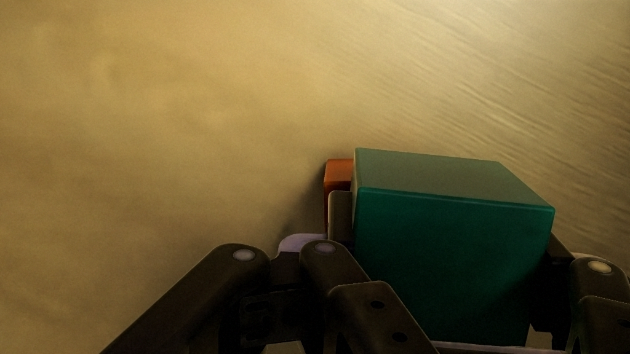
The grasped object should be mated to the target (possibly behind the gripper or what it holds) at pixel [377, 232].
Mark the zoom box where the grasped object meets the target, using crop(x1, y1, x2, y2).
crop(300, 20, 620, 340)
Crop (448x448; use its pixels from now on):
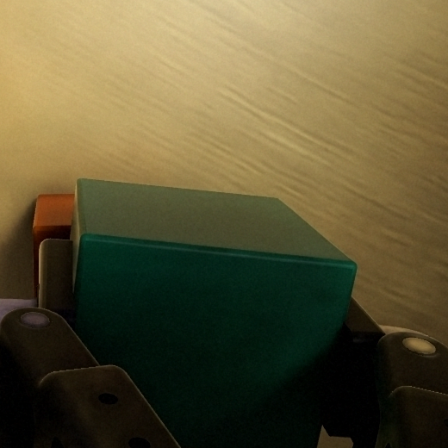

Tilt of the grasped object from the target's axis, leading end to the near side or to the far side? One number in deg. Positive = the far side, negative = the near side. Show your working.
If it were straight, the grasped object would be seen about 20° from end-on
It's seen about 21° from end-on
Its tail end leans 21 - 20 = 1° to the far side, so its leading end points to the near side
So: -1

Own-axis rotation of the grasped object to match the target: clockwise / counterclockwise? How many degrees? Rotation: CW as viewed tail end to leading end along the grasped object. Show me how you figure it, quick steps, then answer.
Across its leading end, its midline runs from (65, 273) to (262, 293)
Matched to the target, that would run from (65, 284) to (263, 282)
So it's rolled about 7° clockwise
So: counterclockwise, 7 deg

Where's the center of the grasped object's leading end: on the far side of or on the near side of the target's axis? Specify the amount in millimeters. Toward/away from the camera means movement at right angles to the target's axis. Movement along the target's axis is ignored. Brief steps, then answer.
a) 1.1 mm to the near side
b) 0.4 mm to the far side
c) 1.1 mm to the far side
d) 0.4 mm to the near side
Leading end at (163, 283), target at (107, 297)
Gap along the axis ≈ 3.1 mm
Pushed straight on, it lands at (161, 279)
Its miss has a component of 4.0 px to the near side
Scale that way ≈ 3.65 px/mm
Offset = 4.0 / 3.65 = 1.1 mm
So: a

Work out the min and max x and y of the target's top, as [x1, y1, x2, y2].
[31, 224, 186, 366]

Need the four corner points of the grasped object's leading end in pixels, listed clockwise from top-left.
(76, 176), (280, 197), (245, 383), (55, 363)

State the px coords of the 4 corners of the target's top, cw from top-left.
(31, 225), (186, 224), (182, 366), (34, 366)

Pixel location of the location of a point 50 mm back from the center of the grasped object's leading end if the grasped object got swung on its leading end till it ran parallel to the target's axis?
(197, 370)

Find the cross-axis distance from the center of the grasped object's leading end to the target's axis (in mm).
14.7 mm
